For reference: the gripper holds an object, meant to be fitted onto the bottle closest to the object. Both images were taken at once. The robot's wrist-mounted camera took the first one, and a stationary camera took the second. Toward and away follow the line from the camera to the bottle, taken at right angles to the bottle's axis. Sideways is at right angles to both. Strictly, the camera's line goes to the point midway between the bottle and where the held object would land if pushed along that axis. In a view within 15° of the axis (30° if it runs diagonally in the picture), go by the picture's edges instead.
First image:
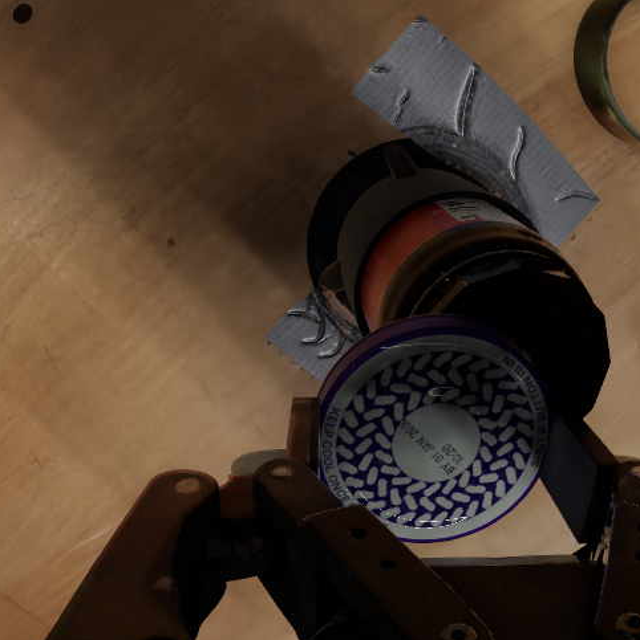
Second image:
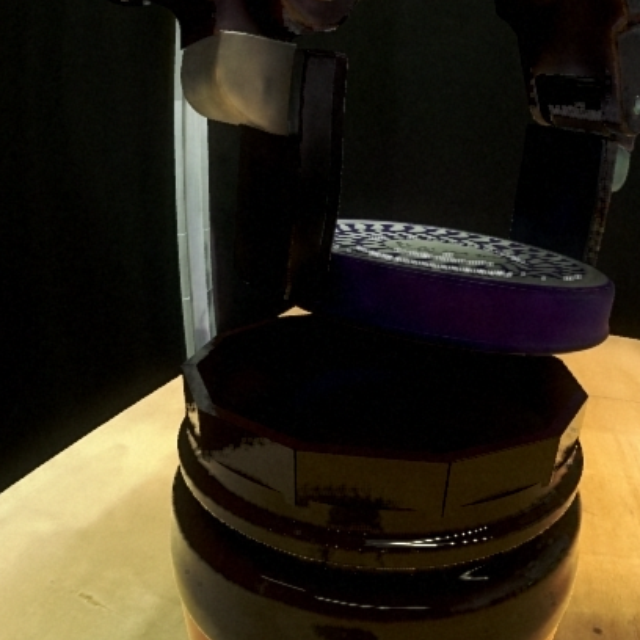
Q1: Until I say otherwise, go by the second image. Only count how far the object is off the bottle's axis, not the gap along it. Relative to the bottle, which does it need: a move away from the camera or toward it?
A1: toward

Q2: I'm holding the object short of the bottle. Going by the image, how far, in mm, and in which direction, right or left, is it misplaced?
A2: 8.2 mm, right

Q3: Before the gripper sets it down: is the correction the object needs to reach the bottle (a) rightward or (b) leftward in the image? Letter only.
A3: b

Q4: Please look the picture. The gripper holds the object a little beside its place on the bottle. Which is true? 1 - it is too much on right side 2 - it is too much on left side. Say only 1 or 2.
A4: 1

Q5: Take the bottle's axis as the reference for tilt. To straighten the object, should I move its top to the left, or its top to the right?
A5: Top to the left

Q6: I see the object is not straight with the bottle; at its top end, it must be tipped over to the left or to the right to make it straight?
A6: It must be tipped to the left.
